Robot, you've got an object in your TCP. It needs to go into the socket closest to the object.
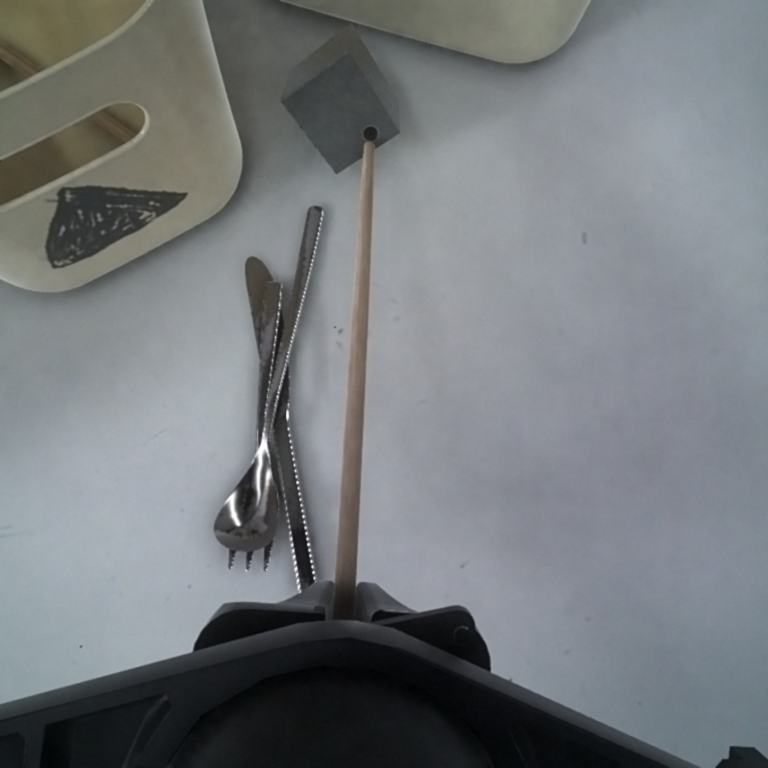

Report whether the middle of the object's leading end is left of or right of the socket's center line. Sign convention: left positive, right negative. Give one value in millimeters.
0.3

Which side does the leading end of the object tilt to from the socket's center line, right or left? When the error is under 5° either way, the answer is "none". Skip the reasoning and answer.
none

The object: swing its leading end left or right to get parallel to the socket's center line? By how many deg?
1° left

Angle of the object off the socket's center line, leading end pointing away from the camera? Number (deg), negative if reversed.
-13

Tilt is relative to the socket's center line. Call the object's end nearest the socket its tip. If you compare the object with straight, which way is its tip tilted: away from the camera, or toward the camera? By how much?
Toward the camera, 13 degrees

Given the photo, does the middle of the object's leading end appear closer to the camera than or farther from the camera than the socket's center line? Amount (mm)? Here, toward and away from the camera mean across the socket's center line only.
4.0 mm farther

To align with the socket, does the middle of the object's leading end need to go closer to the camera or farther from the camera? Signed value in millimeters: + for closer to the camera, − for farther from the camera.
4.0

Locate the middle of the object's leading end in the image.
(369, 144)

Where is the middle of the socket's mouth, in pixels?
(370, 133)

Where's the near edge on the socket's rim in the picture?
(370, 126)

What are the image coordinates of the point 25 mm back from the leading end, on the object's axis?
(367, 179)

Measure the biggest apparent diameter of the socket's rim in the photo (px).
15

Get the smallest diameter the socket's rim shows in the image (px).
15

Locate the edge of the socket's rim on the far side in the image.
(370, 141)

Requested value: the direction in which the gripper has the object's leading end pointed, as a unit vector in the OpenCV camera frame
[0.03, -0.88, 0.47]

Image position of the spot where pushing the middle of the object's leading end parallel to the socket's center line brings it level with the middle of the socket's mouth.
(369, 141)
